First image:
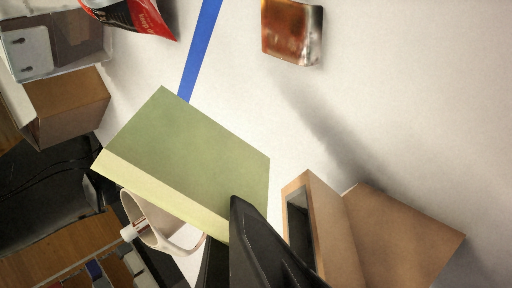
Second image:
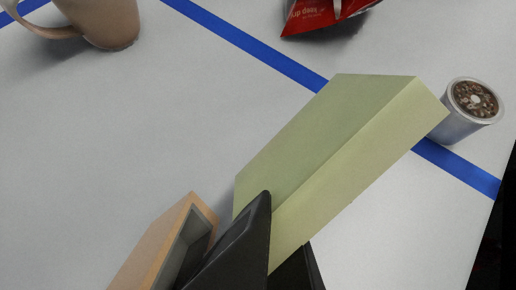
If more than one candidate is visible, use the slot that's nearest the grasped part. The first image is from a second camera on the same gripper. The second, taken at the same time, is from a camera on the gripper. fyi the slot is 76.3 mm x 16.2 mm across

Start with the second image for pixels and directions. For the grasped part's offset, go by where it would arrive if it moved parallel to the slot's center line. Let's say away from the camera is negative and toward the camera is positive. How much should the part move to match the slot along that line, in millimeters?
+5.4 mm

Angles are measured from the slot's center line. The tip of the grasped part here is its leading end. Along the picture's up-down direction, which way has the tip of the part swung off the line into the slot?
Downward

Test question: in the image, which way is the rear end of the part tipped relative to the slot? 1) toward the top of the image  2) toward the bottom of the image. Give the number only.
1

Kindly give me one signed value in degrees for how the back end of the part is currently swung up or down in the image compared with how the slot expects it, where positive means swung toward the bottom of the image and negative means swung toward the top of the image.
-5°

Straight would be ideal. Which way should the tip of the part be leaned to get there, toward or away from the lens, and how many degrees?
Away from the lens, 2°

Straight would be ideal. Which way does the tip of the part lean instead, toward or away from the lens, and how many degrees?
Toward the lens, 2°

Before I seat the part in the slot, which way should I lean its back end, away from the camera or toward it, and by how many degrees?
Toward the camera, by 2 degrees.
